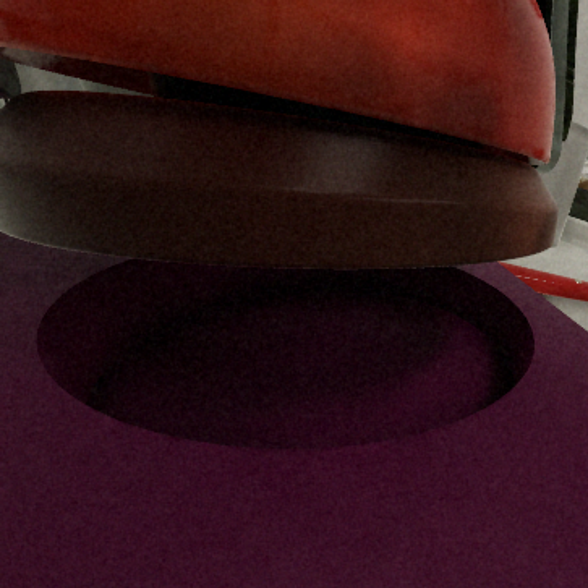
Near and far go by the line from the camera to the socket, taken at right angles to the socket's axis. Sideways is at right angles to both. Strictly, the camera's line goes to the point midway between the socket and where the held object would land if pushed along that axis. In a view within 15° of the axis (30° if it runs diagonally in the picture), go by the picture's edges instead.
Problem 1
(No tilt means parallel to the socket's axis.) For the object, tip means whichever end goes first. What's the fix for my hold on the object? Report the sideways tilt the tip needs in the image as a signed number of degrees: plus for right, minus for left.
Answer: -8°

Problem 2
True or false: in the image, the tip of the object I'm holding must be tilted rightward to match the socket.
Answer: False

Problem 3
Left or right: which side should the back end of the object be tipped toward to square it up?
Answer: Right

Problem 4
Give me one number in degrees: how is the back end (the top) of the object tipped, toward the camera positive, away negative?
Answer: -7°

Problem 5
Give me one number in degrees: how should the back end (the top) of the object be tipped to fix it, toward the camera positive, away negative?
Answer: +7°

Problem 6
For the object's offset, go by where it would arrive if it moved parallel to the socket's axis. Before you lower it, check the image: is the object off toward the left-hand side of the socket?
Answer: Yes
